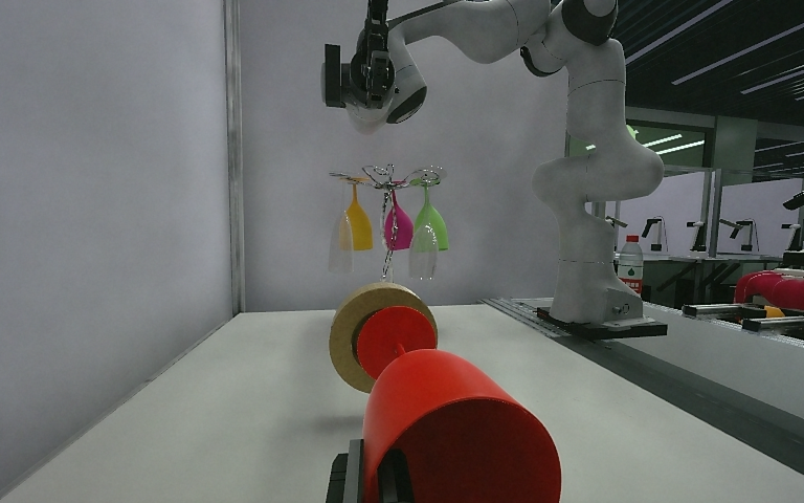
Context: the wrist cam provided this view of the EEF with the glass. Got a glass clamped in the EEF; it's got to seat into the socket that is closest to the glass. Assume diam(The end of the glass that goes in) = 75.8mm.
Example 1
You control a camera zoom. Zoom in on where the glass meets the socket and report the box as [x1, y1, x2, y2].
[240, 153, 590, 503]
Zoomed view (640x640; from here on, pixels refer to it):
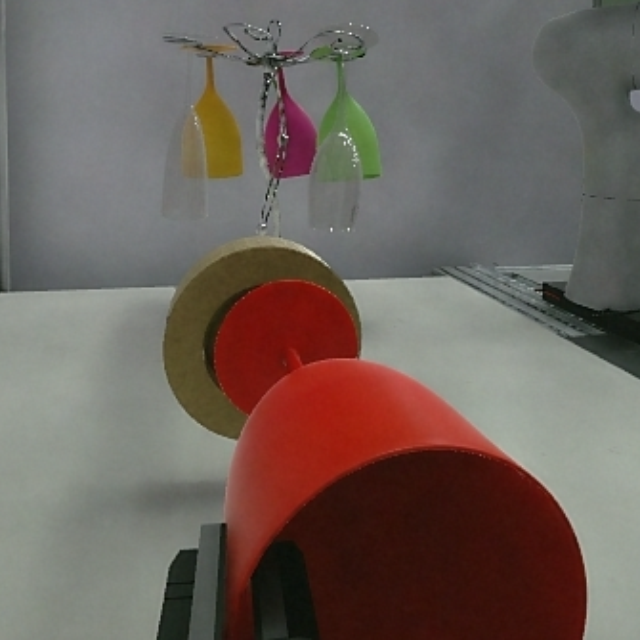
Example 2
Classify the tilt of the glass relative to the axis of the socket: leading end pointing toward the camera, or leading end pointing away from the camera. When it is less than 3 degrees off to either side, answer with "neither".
neither
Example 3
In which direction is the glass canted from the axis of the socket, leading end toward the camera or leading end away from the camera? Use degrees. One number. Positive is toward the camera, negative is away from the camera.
-1.1
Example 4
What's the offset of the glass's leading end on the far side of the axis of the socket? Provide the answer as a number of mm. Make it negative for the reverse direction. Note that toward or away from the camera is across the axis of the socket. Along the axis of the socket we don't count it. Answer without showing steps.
-13.7
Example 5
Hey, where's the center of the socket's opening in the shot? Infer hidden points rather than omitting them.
x=265, y=345
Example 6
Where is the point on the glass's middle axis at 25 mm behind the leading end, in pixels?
x=296, y=370
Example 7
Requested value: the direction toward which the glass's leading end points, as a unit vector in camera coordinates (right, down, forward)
[-0.19, -0.05, 0.98]
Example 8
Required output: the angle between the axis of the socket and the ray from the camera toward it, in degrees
22.7 degrees
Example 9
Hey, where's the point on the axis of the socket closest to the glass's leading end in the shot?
x=278, y=382
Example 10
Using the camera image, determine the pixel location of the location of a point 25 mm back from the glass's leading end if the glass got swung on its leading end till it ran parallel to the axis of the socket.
x=296, y=371
